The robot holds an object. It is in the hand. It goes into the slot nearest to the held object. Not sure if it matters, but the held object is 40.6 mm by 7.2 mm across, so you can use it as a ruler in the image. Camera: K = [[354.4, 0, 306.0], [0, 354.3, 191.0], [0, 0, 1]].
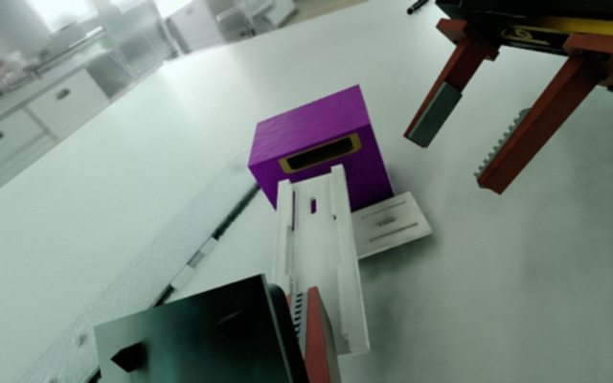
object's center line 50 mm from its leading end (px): (313, 241)
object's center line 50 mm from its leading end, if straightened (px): (312, 236)
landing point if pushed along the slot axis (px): (310, 156)
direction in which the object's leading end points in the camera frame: [-0.01, -0.68, 0.73]
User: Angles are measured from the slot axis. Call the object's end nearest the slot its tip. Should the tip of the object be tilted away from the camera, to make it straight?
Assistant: Yes
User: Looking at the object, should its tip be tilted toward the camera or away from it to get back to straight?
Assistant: away
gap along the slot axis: 22.0 mm
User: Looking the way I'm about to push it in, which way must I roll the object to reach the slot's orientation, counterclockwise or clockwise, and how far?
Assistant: Counterclockwise, 3°.
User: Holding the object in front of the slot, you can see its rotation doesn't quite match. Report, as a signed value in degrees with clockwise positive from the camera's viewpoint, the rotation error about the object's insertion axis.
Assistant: +3 degrees
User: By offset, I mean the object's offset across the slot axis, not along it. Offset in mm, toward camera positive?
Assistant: -1.2 mm
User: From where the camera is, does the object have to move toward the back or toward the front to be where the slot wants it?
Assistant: front
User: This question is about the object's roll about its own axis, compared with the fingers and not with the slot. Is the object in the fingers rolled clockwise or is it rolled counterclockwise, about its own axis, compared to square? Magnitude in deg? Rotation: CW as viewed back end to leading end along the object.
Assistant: counterclockwise, 2 degrees
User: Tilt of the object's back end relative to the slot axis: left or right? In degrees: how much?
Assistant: 0 degrees
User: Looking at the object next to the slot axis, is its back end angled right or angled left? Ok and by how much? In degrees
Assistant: 0 degrees
